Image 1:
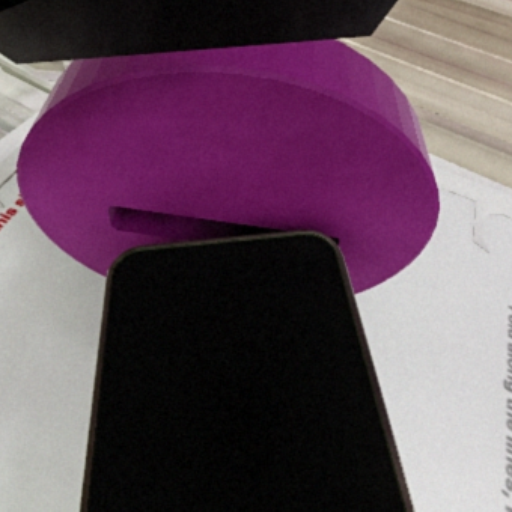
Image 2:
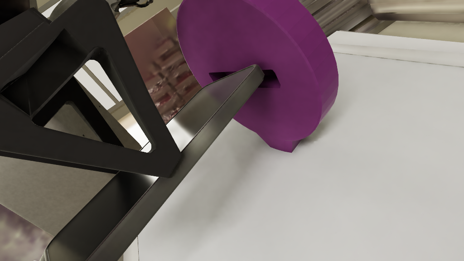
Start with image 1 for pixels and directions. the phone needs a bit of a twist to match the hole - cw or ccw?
cw

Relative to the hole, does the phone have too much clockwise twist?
No.

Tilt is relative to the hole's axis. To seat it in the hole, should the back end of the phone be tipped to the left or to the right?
left

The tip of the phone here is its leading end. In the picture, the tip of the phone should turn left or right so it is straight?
right

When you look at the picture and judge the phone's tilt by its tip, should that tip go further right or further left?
The tip should go further right.

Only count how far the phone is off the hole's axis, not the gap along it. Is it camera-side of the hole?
Yes.

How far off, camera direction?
4.8 mm too close to the camera.
